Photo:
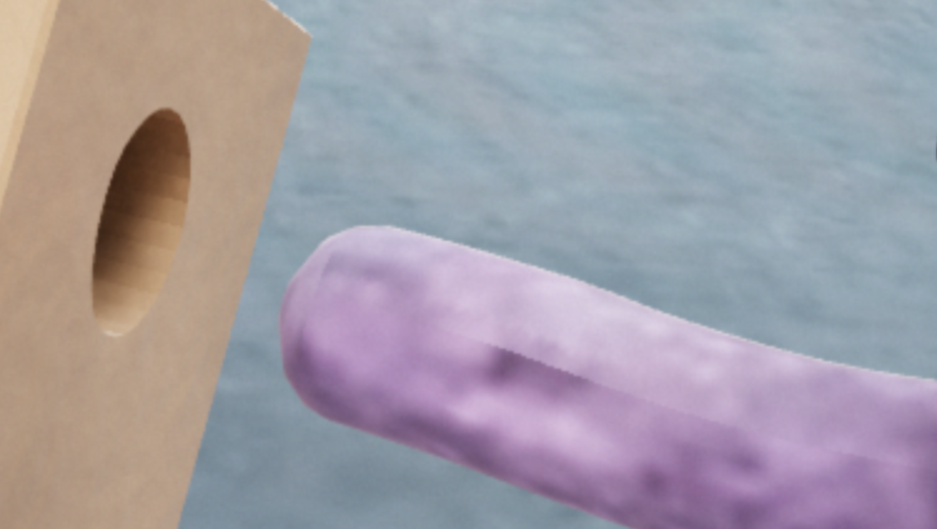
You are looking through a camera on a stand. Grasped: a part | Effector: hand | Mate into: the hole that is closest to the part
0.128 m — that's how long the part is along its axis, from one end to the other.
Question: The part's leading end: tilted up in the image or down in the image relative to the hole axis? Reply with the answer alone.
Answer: up
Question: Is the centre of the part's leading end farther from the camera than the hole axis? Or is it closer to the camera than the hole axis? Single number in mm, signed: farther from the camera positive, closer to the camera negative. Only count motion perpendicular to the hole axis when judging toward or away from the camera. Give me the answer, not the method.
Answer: -0.7
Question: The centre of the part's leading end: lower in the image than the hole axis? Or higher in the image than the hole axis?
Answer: lower
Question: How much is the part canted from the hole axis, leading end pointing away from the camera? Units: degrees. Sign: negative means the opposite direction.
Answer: 2
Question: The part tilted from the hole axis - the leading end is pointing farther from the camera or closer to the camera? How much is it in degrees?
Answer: farther, 2°
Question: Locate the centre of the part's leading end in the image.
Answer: (292,299)
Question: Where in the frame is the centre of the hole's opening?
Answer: (142,223)
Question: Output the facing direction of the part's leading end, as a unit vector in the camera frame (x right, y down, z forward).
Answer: [-0.91, -0.28, 0.29]
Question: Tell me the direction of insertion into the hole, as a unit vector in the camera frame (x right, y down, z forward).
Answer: [-0.94, -0.22, 0.26]
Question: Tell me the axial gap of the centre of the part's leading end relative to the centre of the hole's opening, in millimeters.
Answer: 12.9 mm
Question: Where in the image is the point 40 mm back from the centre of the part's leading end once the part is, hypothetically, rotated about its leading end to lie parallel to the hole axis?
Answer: (824,430)
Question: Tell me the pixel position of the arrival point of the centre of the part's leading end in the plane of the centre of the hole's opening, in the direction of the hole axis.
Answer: (129,259)
